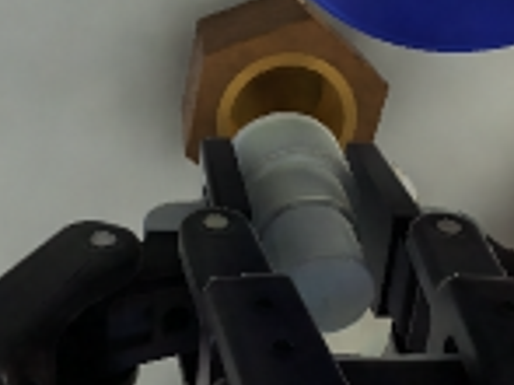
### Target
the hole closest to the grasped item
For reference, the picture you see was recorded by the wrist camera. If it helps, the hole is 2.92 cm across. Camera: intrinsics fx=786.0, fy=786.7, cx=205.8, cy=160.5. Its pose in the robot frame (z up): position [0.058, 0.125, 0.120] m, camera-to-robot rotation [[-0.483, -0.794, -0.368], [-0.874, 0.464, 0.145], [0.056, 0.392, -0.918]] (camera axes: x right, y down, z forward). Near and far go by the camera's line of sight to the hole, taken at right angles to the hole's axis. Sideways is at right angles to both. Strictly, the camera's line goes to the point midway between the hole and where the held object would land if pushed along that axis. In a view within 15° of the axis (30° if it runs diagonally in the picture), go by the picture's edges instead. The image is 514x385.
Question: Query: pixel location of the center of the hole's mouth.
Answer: (286, 122)

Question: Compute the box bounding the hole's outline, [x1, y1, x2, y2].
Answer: [228, 65, 344, 175]

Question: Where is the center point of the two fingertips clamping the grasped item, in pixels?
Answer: (283, 178)

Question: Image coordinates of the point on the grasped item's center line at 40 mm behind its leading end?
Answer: (315, 270)

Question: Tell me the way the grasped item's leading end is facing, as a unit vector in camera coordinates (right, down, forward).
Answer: [-0.07, -0.45, 0.89]

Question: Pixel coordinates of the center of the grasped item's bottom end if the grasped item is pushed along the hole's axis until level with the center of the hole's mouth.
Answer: (269, 134)

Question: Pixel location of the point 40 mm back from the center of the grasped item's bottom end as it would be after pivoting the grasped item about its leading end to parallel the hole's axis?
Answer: (313, 258)

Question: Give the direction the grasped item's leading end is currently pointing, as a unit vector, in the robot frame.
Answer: [0.06, -0.02, -1.00]

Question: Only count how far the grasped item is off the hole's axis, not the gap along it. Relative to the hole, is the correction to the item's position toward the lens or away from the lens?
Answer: Toward the lens

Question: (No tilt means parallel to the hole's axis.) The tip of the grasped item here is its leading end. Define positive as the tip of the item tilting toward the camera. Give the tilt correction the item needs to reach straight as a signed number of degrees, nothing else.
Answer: -3.6

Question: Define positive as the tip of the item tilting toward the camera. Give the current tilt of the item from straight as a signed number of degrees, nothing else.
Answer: 3.6

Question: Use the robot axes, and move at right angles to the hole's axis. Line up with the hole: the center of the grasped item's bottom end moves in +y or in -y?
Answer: -y

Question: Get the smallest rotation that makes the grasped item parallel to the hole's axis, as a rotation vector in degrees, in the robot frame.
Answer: [1, 4, 0]

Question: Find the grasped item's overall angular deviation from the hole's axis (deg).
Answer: 3.7°
